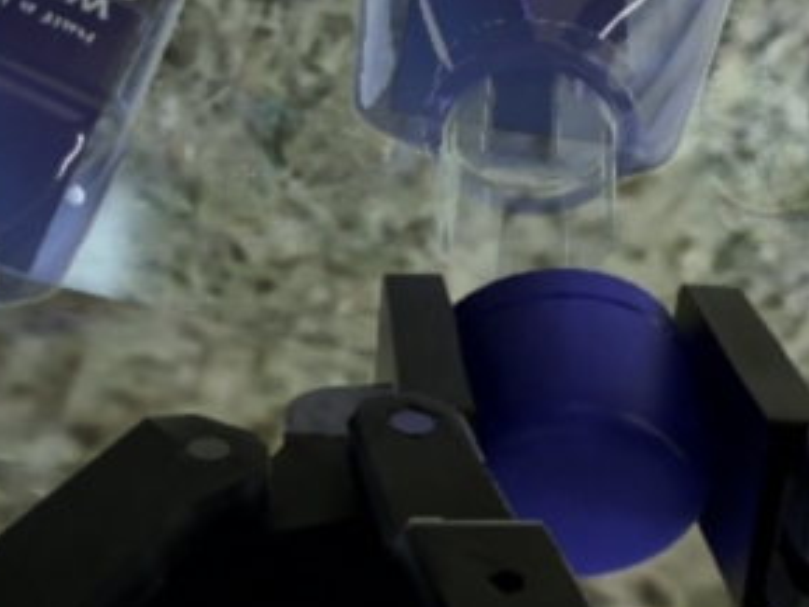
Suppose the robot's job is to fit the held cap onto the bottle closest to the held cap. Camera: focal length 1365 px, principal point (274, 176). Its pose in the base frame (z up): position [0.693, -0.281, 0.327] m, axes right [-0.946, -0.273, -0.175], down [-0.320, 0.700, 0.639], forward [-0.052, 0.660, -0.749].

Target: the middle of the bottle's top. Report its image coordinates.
(525, 227)
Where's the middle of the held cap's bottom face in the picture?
(551, 360)
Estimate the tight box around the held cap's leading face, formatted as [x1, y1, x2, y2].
[424, 268, 680, 442]
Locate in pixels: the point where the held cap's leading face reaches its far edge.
(546, 443)
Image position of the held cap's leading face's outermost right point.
(680, 357)
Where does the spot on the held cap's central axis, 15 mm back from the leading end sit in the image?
(565, 456)
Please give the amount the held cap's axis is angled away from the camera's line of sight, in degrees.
47
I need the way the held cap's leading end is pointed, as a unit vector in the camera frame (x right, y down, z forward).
[0.05, -0.63, 0.77]
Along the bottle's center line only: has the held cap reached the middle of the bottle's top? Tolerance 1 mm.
no
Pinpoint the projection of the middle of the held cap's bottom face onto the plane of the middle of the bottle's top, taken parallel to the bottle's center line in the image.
(555, 226)
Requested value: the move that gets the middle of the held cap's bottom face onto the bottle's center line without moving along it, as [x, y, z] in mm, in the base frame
[3.7, 1.8, 0.0]
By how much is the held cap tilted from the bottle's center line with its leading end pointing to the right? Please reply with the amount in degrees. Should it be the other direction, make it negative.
-8
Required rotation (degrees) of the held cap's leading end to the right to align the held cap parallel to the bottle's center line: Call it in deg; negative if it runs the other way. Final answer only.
8
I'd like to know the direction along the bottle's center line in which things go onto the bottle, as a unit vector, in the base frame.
[0.00, 0.00, -1.00]
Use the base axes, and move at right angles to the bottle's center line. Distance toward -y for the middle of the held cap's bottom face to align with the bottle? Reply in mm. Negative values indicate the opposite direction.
-1.8
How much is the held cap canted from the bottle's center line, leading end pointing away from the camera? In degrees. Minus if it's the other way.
0
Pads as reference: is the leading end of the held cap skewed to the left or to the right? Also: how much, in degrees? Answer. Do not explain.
0 deg
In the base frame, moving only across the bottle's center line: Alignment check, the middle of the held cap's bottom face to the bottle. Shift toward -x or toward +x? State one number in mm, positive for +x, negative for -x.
3.7
